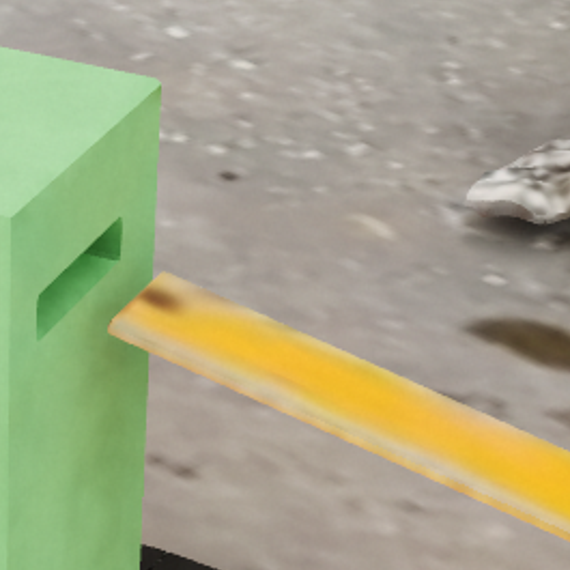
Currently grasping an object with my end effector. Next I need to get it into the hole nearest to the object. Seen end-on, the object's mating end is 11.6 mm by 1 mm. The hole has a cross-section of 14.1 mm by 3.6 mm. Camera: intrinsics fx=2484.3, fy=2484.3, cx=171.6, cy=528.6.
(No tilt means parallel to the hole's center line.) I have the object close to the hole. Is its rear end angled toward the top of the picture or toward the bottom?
Bottom
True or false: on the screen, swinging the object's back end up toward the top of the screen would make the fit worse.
False
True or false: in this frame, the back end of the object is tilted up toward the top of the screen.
False
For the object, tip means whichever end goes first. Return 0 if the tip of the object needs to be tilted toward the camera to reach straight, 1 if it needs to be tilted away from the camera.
1
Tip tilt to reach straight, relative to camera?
7.7° away from the camera.
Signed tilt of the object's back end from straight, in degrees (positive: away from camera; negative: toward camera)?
+7.7°
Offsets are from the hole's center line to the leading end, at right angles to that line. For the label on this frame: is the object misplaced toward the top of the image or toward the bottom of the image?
Bottom
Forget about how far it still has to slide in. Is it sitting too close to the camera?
No
